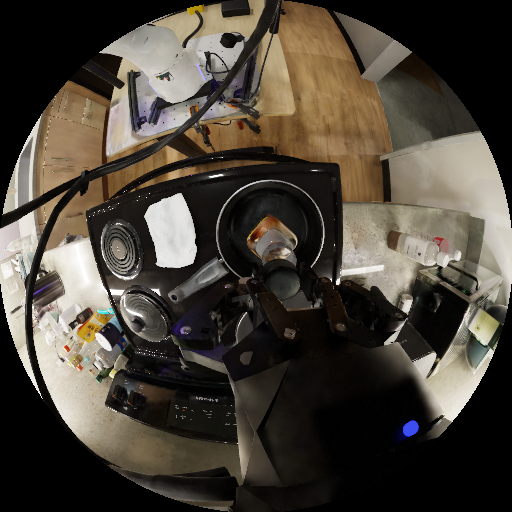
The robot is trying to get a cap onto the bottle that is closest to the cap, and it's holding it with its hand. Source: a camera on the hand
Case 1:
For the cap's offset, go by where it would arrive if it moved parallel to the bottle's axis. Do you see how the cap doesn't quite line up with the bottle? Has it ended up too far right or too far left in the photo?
It's ended up too far left.
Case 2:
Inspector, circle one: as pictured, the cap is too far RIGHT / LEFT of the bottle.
Left
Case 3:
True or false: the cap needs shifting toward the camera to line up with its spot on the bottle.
True
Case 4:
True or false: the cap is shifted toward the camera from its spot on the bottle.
False
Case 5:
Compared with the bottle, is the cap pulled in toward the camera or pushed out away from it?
Pushed out
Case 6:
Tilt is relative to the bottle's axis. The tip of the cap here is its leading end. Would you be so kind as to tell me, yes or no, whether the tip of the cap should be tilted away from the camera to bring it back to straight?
Yes
